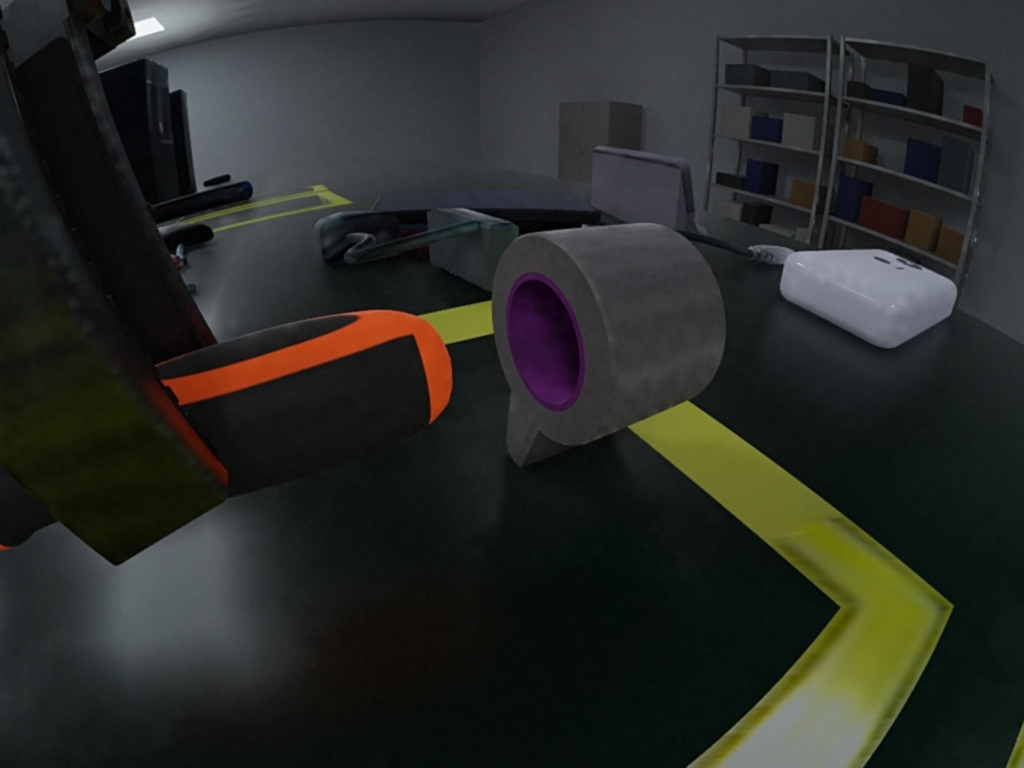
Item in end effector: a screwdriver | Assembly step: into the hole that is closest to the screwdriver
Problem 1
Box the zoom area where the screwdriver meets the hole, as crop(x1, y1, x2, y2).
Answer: crop(100, 0, 720, 620)
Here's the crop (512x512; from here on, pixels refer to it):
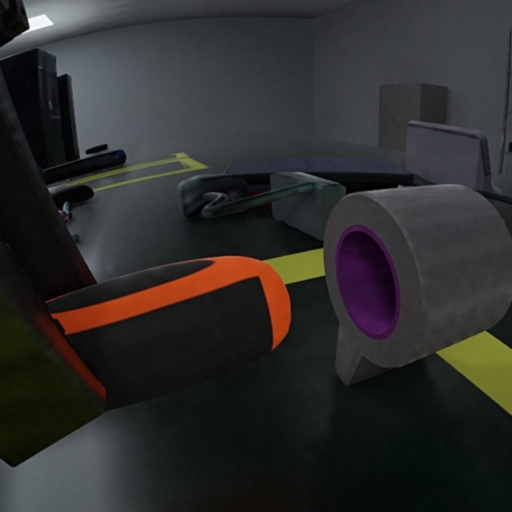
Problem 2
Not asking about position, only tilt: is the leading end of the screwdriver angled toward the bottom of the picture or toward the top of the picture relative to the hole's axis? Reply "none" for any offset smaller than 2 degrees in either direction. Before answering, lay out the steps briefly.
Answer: Leading end at (289, 296)
30 mm back along its center line: (136, 337)
If it were straight, that would be at (136, 338)
The difference has a component of 0.2 px toward the top of the picture
At about 5.66 px/mm, that's 0.2 / 5.66 = 0.0 mm
Its tail end leans asin(0.0 / 30) = 0° that way
=> none
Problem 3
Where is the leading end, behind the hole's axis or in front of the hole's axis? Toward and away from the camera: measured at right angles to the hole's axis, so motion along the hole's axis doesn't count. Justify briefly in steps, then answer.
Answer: Leading end at (289, 296), hole at (364, 283)
Gap along the axis ≈ 17.5 mm
Pushed straight in, it lands at (365, 276)
Its miss has a component of 2.6 px toward the viewer
Scale that way ≈ 2.34 px/mm
Offset = 2.6 / 2.34 = 1.1 mm
=> in front
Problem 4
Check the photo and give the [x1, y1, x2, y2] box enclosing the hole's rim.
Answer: [338, 230, 396, 333]
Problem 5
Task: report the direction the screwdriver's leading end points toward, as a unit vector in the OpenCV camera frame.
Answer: [0.87, -0.26, 0.42]
